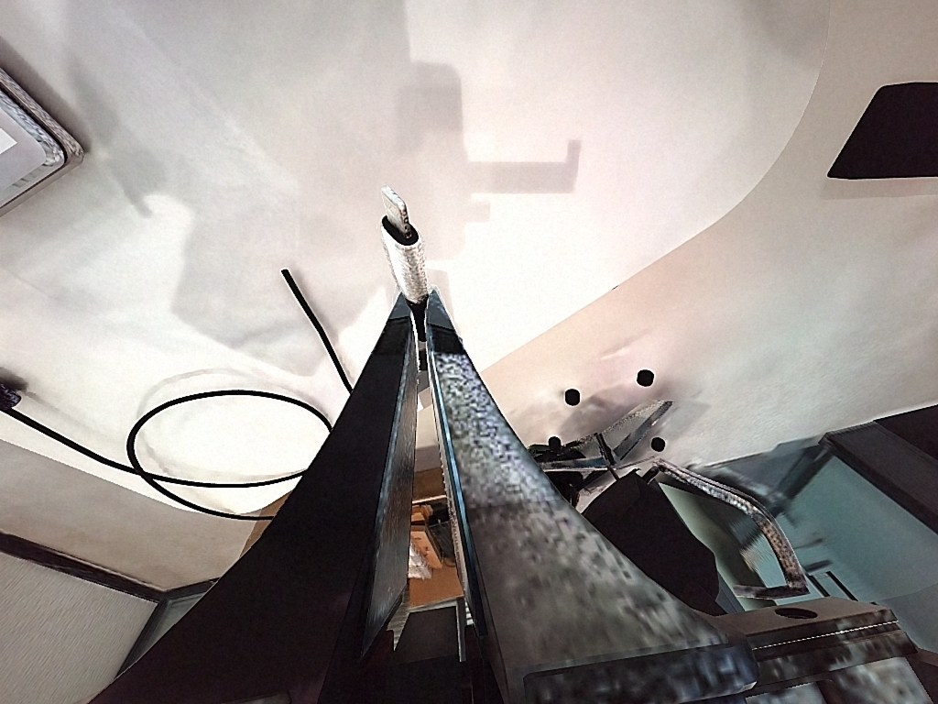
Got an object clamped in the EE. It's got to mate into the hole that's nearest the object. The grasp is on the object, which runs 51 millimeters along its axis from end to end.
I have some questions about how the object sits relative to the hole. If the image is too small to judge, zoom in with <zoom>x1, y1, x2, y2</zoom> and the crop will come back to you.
<zoom>370, 240, 500, 370</zoom>
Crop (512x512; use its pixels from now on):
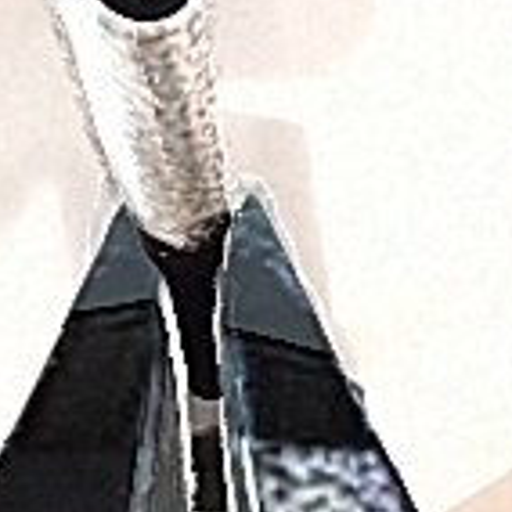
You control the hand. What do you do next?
Shift the object 2.0 mm left and 4.7 mm away from the camera. Then push it straight in.
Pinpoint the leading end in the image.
[211, 378]
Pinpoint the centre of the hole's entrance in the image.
[210, 468]
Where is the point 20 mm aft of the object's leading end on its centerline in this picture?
[180, 238]
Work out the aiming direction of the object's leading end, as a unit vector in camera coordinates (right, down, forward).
[-0.03, 0.43, 0.90]
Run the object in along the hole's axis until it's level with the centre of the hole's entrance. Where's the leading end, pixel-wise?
[238, 503]
